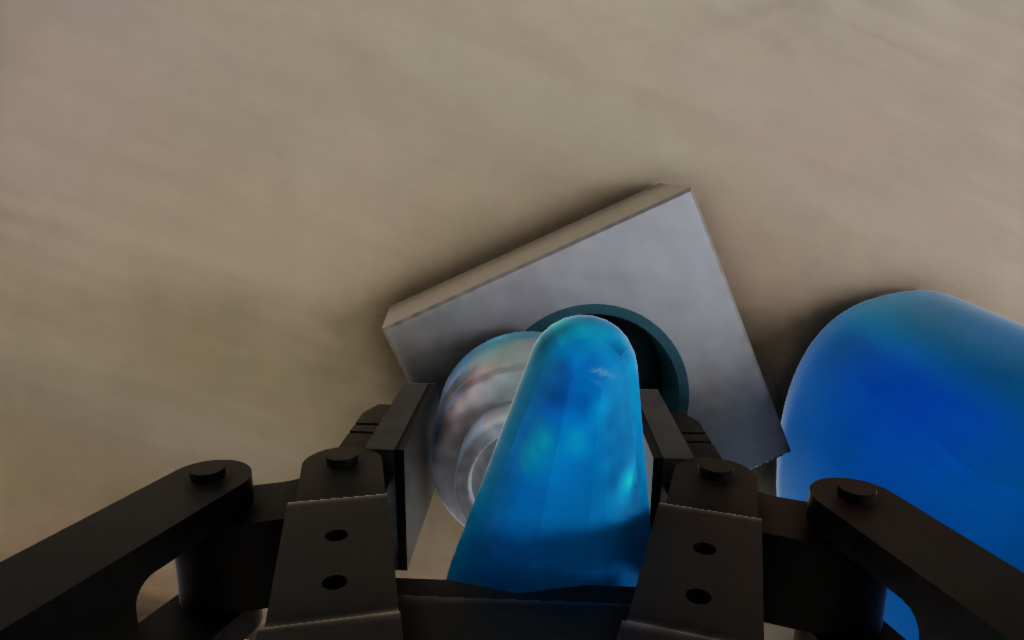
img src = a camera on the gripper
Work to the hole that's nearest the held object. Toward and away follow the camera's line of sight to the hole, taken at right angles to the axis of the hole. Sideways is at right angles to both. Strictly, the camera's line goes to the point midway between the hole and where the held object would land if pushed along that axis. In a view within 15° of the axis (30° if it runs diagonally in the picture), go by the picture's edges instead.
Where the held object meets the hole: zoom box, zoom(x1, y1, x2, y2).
zoom(210, 180, 670, 640)
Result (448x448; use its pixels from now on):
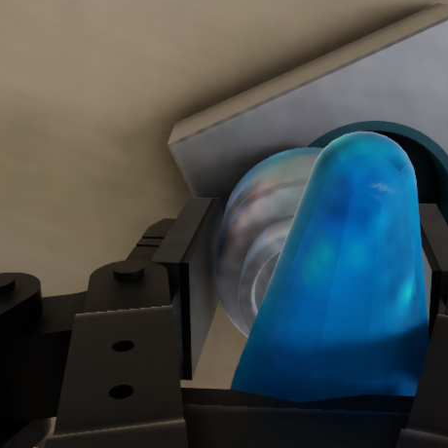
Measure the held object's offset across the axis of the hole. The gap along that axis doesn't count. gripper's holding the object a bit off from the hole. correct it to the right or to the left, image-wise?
to the right
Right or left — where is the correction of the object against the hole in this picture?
Right
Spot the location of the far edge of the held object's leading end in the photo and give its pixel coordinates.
(345, 306)
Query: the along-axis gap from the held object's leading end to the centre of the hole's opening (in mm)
5.0 mm
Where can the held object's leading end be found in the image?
(311, 232)
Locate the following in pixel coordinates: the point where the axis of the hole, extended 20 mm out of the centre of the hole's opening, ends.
(389, 248)
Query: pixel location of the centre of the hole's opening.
(370, 216)
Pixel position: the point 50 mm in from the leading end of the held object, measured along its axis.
(305, 351)
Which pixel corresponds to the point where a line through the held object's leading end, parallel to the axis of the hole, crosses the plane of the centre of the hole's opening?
(308, 224)
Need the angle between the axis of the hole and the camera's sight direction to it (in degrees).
22 deg
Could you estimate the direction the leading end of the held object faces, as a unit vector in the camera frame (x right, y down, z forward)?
[0.04, -0.24, 0.97]
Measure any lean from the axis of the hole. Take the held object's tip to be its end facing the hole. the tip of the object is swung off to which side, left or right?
right
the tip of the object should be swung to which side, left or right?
left
